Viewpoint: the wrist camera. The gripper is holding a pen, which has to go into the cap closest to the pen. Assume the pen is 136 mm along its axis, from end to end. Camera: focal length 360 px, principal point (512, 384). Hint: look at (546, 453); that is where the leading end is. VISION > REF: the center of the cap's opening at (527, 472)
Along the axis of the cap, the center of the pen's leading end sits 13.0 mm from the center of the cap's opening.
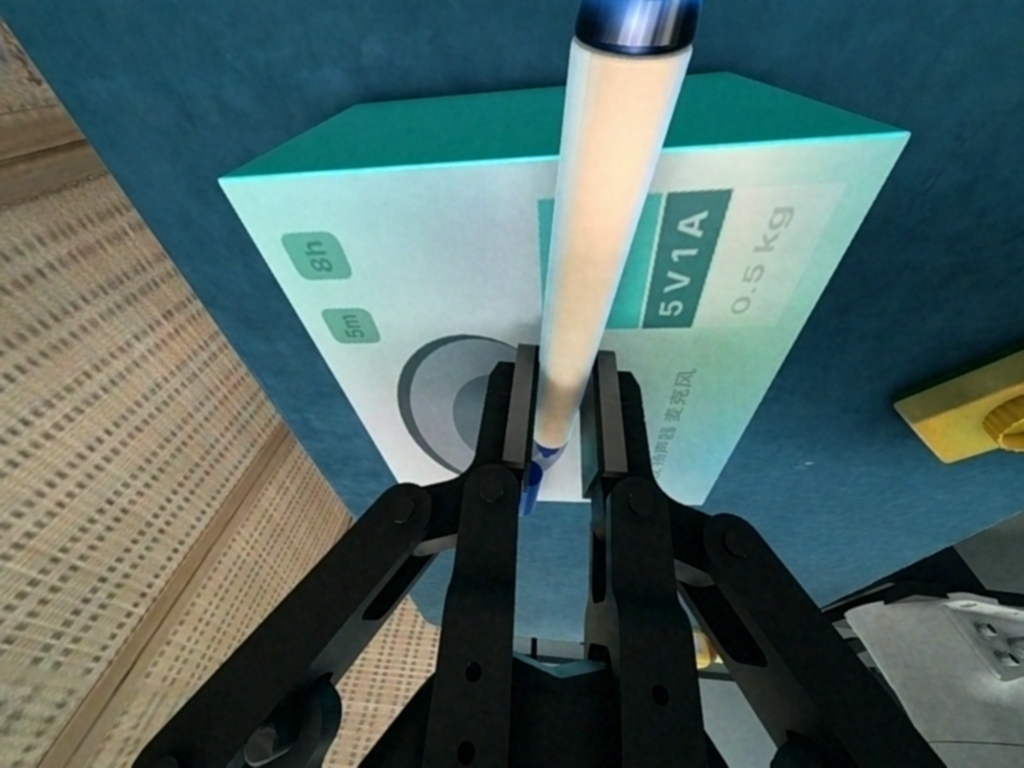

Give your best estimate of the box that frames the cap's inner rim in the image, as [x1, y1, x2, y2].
[512, 459, 541, 485]

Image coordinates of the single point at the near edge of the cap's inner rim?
(524, 485)

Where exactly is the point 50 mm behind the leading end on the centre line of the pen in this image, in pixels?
(559, 390)

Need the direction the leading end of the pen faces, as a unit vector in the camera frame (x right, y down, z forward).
[0.00, 0.55, 0.83]

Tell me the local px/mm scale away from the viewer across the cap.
1.9

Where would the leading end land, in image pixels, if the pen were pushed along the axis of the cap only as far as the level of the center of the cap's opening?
(542, 470)

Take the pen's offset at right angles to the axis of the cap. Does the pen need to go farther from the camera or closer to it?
Closer to the camera, by 2.9 mm.

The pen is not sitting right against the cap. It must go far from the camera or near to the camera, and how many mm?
Near to the camera, by 2.9 mm.

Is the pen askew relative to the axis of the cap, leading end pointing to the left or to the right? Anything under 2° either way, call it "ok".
ok

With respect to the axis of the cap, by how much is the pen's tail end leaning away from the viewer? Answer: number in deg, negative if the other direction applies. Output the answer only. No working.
-12

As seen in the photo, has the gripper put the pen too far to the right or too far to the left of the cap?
It has put it too far to the right.

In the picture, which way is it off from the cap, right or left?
right
